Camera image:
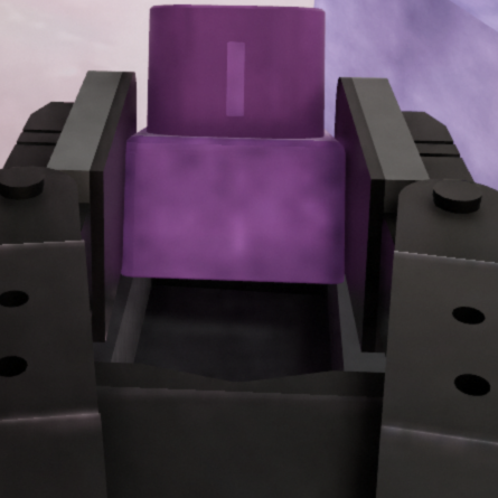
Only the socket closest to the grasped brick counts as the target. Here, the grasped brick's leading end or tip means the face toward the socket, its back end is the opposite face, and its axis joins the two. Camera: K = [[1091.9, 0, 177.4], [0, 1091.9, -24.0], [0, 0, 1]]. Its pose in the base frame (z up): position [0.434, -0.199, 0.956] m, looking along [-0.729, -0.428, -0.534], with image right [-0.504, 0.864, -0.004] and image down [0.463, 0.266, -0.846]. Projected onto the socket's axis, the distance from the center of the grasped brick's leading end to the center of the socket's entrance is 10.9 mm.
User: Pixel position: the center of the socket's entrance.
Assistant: (232, 304)
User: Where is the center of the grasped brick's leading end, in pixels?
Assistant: (234, 242)
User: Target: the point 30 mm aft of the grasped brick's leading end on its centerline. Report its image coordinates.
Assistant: (238, 55)
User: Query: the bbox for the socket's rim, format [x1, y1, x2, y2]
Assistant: [92, 206, 350, 449]
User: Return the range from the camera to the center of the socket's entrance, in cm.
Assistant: 18.6 cm
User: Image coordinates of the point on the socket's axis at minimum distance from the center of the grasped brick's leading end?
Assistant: (234, 244)
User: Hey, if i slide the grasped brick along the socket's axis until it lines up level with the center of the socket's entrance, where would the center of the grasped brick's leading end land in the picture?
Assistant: (233, 302)
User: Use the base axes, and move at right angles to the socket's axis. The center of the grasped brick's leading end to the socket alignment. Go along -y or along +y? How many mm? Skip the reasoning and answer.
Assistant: +y, 0.2 mm
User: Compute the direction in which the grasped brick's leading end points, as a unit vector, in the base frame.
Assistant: [0.53, 0.28, -0.80]
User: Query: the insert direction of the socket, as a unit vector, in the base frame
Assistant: [0.27, 0.14, -0.95]
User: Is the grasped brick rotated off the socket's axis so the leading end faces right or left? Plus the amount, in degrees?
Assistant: Right, 1 degree
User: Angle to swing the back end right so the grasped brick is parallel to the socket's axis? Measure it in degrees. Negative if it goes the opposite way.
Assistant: 1
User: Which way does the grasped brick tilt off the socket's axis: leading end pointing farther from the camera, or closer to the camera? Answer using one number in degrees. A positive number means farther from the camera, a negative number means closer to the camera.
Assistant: -19
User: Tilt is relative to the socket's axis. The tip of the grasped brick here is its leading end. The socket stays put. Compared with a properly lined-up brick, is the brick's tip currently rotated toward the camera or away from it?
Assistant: The tip is rotated 19° toward the camera.
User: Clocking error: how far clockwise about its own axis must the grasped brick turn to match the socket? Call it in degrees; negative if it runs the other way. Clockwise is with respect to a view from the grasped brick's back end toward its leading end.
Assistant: 1
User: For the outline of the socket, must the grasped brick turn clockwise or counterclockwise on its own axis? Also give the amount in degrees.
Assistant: Clockwise, 1 degree
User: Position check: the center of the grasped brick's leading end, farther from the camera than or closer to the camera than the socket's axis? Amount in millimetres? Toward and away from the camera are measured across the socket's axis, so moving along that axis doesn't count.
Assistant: Farther, 0.7 mm
